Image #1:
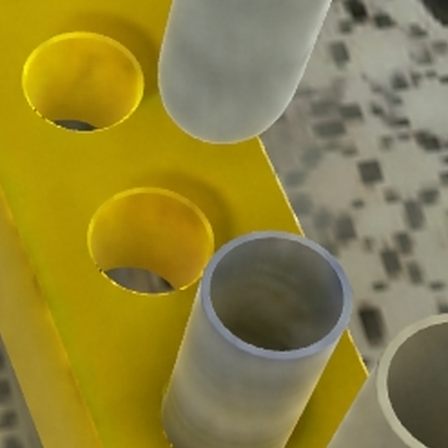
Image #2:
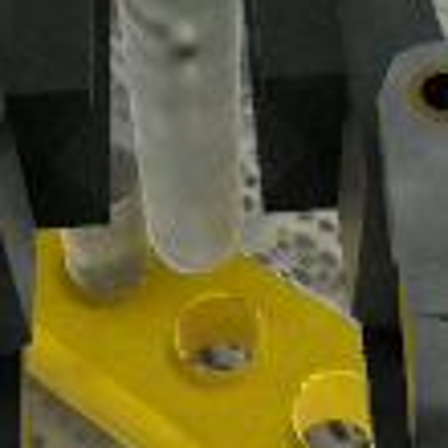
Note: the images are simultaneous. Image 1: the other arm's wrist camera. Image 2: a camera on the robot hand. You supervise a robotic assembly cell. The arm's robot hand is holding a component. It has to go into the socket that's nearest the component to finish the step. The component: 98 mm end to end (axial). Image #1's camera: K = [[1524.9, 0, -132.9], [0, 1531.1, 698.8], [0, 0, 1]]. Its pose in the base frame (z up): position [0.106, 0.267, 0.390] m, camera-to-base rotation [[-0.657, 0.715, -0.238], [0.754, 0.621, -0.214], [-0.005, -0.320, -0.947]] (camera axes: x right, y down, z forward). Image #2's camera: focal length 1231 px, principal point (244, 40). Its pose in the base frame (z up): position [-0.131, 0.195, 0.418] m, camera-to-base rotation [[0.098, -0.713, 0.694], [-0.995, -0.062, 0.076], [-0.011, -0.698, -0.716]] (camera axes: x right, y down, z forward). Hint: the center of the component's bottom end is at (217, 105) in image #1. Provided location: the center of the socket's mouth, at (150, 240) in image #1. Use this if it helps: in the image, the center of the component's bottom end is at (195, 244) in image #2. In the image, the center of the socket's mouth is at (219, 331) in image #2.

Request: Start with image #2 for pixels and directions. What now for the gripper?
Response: Move the component 3.3 mm to the right. Then slide it straight in.
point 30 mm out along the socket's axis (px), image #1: (195, 82)
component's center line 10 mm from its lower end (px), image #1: (237, 41)
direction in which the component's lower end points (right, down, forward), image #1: [0.00, 0.33, 0.94]
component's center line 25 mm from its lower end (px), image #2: (189, 153)
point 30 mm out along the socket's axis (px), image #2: (214, 237)
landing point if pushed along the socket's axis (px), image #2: (201, 332)
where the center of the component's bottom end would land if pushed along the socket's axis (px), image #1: (172, 251)
